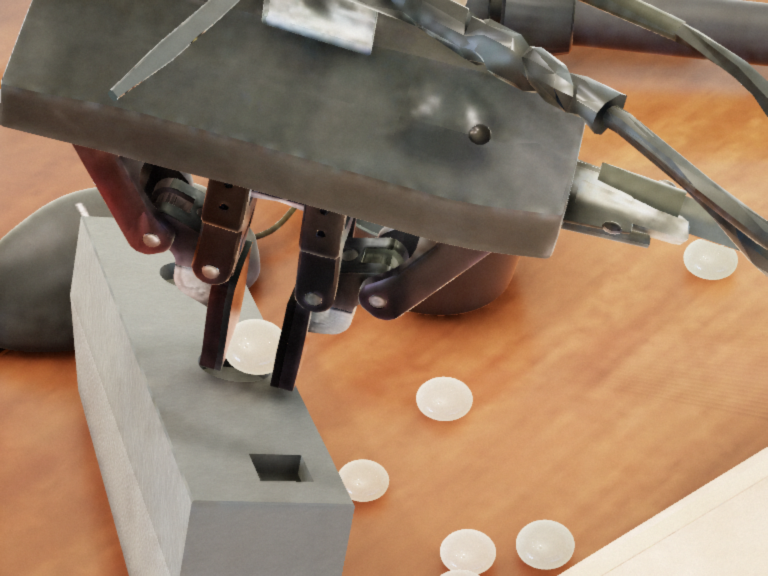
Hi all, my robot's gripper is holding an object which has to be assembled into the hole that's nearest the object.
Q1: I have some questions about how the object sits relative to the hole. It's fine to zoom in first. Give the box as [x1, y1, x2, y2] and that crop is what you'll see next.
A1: [180, 240, 370, 430]
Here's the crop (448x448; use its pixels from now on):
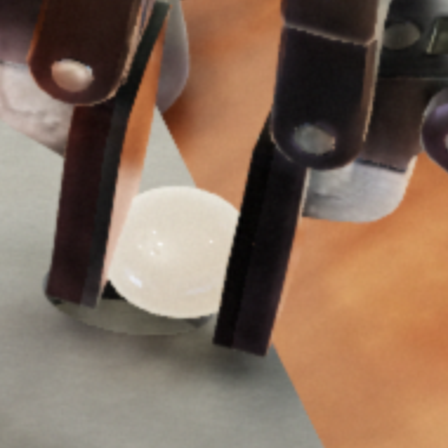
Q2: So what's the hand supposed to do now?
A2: Tilt the object's back end 21° away from the camera, pivoting on its leading end. Shift the object 5.4 mm left and 2.6 mm away from the camera. Then push it straight in.
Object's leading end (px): (175, 274)
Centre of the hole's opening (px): (129, 295)
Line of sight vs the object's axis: 43°
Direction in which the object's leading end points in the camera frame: [-0.15, 0.70, 0.70]
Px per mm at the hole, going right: 7.8
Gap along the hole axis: 5.3 mm
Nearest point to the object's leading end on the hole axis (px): (135, 258)
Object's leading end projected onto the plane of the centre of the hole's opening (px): (168, 311)
